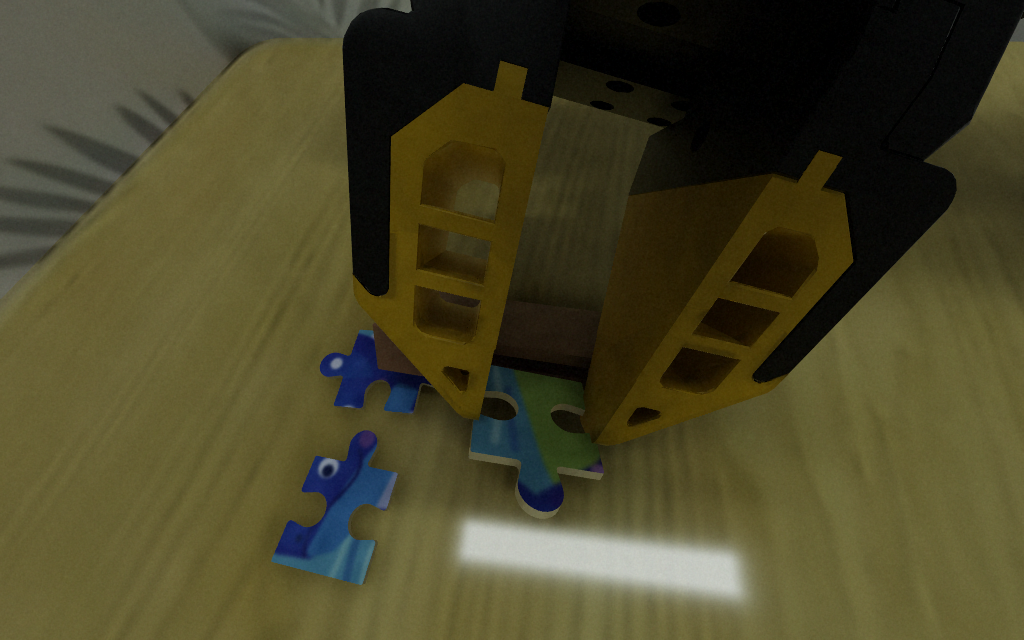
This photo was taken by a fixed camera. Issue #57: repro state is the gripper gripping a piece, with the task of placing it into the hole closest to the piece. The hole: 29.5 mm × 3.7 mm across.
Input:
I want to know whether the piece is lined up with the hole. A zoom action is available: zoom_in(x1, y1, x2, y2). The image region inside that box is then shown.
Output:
zoom_in(380, 270, 650, 540)
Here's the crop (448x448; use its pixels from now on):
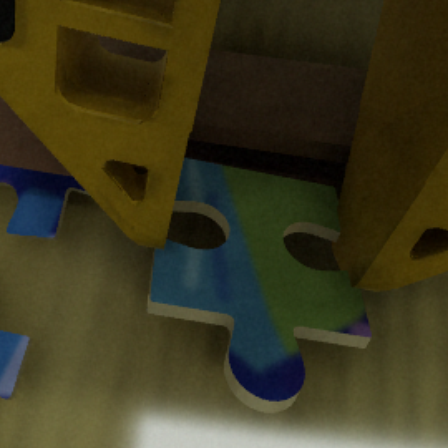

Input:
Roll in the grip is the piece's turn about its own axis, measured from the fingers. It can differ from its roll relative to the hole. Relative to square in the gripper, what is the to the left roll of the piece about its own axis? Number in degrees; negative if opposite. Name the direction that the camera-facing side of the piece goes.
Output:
0

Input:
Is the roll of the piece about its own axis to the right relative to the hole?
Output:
yes

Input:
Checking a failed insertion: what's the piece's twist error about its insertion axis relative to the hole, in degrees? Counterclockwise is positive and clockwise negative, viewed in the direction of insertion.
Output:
-11°

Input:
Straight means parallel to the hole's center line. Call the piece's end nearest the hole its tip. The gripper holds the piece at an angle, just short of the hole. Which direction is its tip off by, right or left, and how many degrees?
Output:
Left, 12 degrees

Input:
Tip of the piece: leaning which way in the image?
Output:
Left
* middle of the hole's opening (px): (257, 159)
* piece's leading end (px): (249, 175)
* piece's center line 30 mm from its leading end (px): (261, 331)
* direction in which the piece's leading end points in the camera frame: [-0.01, -0.50, 0.87]
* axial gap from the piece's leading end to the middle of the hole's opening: 5 mm
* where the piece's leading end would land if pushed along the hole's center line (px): (254, 159)
